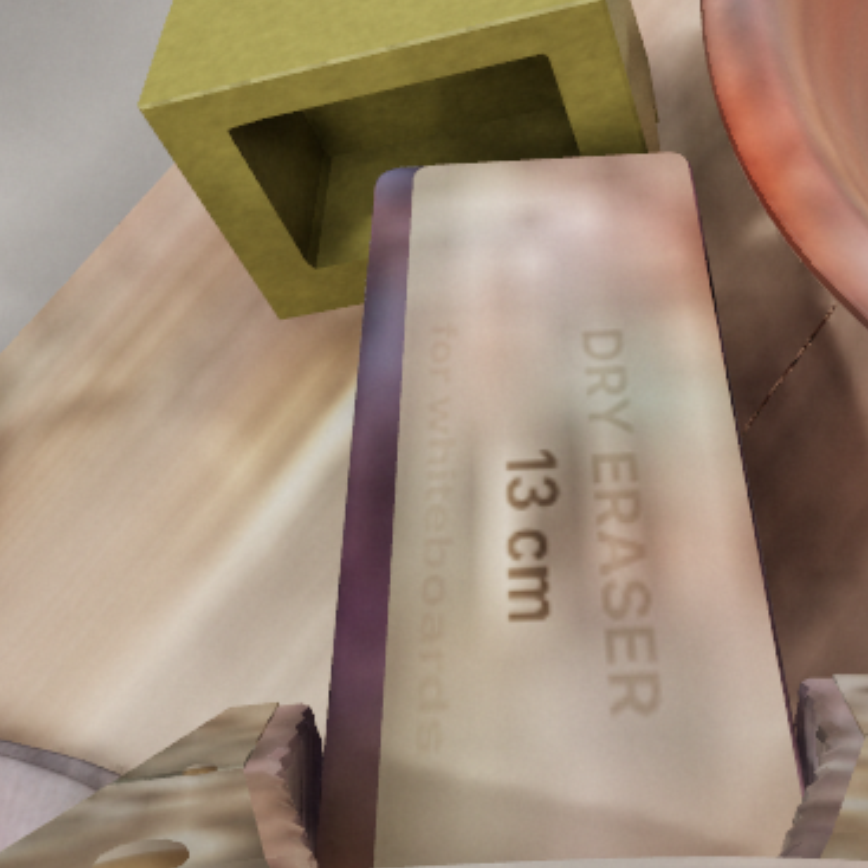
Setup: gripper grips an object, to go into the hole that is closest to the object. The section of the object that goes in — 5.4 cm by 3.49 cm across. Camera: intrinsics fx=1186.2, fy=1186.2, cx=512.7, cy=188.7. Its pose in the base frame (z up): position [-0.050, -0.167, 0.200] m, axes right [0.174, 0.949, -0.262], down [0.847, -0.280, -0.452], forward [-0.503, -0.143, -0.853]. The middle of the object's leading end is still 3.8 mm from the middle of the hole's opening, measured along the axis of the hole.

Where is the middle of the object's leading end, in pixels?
[536, 224]

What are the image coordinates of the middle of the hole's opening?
[418, 170]

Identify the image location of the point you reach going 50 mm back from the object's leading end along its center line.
[546, 466]

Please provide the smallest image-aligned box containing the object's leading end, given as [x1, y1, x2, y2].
[380, 147, 684, 293]

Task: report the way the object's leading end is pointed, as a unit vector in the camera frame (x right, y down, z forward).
[-0.02, -0.71, 0.71]

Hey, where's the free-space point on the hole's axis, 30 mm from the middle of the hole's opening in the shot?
[410, 300]

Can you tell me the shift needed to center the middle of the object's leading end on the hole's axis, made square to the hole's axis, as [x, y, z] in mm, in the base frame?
[-6.0, -16.8, 14.8]

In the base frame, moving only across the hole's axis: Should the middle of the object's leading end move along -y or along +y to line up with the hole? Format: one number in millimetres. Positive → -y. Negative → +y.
16.8

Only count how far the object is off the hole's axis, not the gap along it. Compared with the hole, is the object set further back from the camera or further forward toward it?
Further back

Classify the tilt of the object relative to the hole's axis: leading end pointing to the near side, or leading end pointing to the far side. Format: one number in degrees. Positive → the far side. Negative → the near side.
-1

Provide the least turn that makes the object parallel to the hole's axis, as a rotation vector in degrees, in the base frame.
[0, -1, 0]

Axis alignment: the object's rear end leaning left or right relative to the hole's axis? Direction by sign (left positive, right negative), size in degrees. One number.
0

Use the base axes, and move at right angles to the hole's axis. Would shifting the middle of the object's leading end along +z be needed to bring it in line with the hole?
Yes

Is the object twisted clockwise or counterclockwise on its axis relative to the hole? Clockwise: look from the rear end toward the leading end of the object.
Clockwise

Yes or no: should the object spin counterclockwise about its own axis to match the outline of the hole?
Yes
